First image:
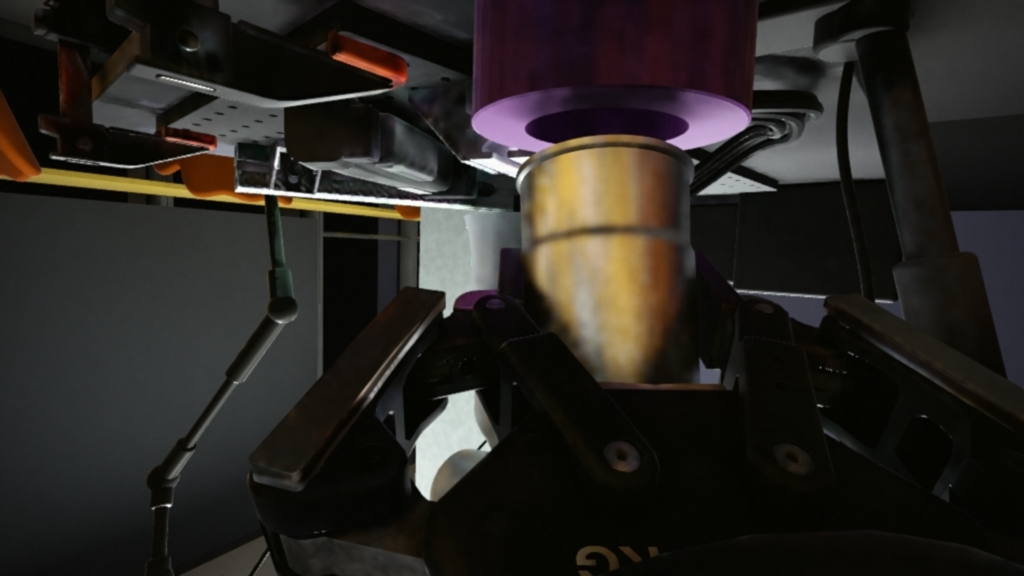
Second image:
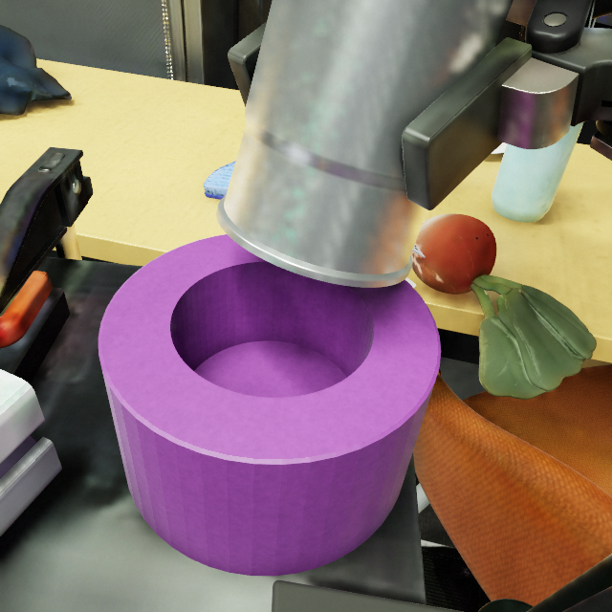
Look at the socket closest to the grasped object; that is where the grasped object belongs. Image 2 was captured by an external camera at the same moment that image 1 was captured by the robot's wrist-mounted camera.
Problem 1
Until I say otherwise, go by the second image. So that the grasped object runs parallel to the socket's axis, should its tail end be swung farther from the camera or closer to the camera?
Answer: Closer
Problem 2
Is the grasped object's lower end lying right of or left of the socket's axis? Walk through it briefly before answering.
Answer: Leading end at [315, 236], socket at [273, 320]
Gap along the axis ≈ 20.3 mm
Pushed straight in, it lands at [309, 291]
Its miss has a component of 34.0 px right
Scale that way ≈ 3.33 px/mm
Offset = 34.0 / 3.33 = 10.2 mm
=> Right
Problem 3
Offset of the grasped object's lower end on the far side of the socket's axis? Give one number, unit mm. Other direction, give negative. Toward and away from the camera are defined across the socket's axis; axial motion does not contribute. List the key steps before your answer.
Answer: The second image: leading end at [315, 236], socket at [273, 320]
The first image: leading end at [602, 179], socket at [604, 130]
Let g be the gap along the axis, d the offset away from the second image's camera, and s the offset to the right in the second image
s ≈ 10.2 mm
In the second image it looks 24.8 mm out along the axis: 0.75 g + 0.66 d - 0.03 s = 24.8
In the first image it looks 15.4 mm out along the axis: 0.97 g - 0.19 d - 0.13 s = 15.4
Solving: g = 20.2 mm, d = 15.1 mm
=> 15.1
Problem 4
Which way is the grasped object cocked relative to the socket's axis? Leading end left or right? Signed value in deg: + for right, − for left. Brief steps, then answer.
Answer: Leading end at [315, 236]
50 mm back along its center line: [373, 55]
If it were straight, that would be at [333, 54]
The difference has a component of 43.3 px right
At about 4.15 px/mm, that's 43.3 / 4.15 = 10.4 mm
Its tail end leans asin(10.4 / 50) = 12° that way, so its leading end points left
=> -12
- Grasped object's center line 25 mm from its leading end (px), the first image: [603, 251]
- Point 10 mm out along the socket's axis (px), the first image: [603, 158]
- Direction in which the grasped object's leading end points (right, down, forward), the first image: [0.02, -0.98, 0.22]
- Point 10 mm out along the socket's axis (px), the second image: [274, 293]
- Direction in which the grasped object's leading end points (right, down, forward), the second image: [-0.28, 0.84, 0.46]
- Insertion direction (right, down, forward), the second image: [-0.07, 0.77, 0.64]
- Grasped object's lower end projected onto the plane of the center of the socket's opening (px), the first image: [604, 117]
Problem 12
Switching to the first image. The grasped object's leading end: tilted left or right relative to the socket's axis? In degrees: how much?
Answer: 3° left
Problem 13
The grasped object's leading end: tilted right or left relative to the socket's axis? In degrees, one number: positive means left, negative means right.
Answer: 3
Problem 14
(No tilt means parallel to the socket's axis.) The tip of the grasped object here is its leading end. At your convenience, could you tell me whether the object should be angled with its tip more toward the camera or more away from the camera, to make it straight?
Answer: Toward
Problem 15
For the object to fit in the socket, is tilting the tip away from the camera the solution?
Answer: No
